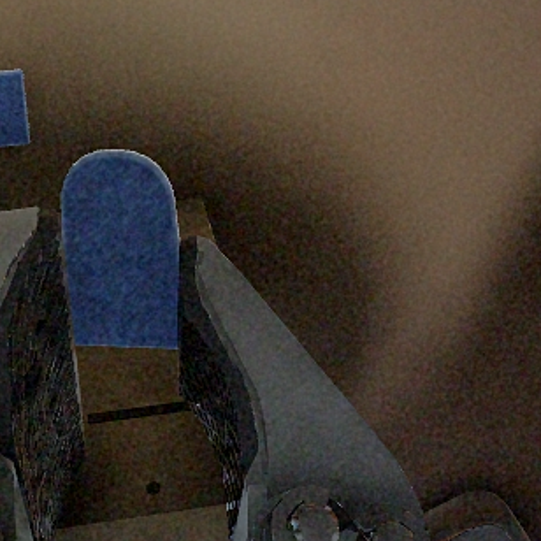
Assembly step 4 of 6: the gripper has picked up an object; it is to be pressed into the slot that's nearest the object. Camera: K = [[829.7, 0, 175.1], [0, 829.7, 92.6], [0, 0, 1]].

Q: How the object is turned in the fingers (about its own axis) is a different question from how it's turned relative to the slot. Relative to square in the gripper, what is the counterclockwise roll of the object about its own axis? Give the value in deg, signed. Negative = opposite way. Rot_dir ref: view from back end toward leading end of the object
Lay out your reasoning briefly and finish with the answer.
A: Across its leading end, its midline runs from [72, 342] to [185, 346]
Square in the fingers, that would run from [71, 349] to [185, 339]
So it's rolled about 11° clockwise
Final answer: -11
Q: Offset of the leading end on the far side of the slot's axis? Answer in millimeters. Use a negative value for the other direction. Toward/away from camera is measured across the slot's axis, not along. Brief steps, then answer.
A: Leading end at [128, 344], slot at [143, 411]
Gap along the axis ≈ 17.4 mm
Pushed straight in, it lands at [135, 422]
Its miss has a component of 9.6 px to the near side
Scale that way ≈ 4.2 px/mm
Offset = 9.6 / 4.2 = 2.3 mm
Final answer: -2.3
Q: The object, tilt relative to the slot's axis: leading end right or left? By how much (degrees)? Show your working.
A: Leading end at [128, 344]
30 mm back along its center line: [116, 190]
If it were straight, that would be at [115, 190]
The difference has a component of 1.2 px right
At about 6.47 px/mm, that's 1.2 / 6.47 = 0.2 mm
Its back end leans asin(0.2 / 30) = 0° that way
Final answer: 0°
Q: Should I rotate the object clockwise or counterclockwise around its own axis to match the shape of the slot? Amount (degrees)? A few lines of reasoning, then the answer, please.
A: Across its leading end, its midline runs from [72, 342] to [185, 346]
Matched to the slot, that would run from [71, 351] to [185, 337]
So it's rolled about 13° clockwise
Final answer: Counterclockwise, 13°
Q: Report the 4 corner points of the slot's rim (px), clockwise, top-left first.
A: [87, 414], [197, 399], [199, 409], [87, 424]
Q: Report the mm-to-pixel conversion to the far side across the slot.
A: 4.1
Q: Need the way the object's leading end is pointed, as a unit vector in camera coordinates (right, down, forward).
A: [0.04, 0.92, 0.40]
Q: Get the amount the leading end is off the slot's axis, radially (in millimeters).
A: 2.7 mm
